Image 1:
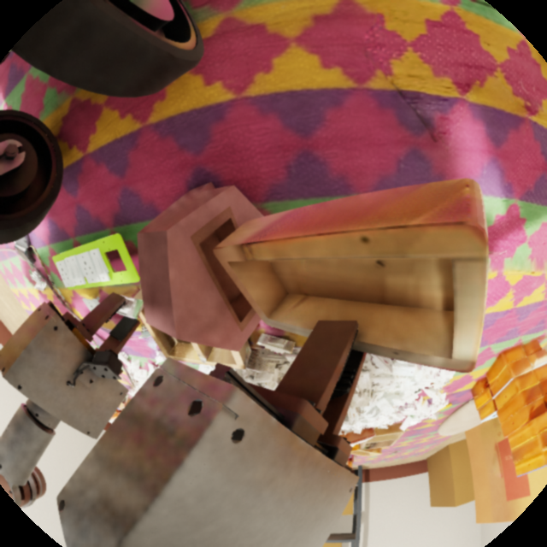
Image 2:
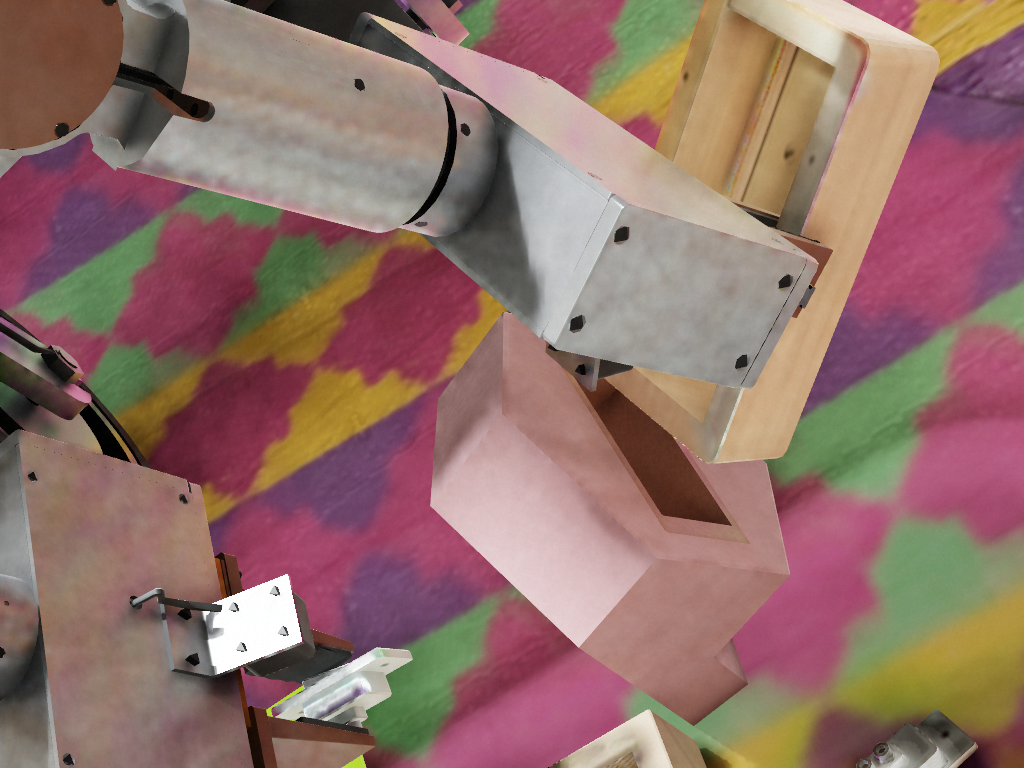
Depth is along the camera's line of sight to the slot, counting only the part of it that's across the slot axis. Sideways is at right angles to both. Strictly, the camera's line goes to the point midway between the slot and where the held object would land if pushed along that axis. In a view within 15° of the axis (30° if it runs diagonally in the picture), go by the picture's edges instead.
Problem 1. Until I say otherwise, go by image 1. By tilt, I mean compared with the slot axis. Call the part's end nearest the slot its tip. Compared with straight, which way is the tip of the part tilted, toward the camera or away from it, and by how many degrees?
Away from the camera, 18°
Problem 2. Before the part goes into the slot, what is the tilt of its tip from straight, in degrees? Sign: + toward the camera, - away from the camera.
-18°
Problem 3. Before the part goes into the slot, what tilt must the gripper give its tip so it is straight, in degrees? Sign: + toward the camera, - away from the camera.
+18°
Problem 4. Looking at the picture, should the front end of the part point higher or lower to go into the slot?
higher
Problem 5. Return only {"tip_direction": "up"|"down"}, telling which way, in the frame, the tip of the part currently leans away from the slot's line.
{"tip_direction": "down"}
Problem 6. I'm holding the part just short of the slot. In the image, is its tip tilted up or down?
Down
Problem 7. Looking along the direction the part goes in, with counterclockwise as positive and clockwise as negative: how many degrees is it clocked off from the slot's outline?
2°
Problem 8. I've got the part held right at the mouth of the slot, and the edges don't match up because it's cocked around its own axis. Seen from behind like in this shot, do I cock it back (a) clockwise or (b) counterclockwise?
a
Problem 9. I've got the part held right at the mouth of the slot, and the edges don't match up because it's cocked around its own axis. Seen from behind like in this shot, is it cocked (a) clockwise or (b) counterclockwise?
b
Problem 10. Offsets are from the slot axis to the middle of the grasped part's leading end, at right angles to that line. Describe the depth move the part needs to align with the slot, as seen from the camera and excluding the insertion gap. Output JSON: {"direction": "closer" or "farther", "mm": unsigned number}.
{"direction": "closer", "mm": 3.1}
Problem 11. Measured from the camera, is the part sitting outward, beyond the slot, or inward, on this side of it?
Outward
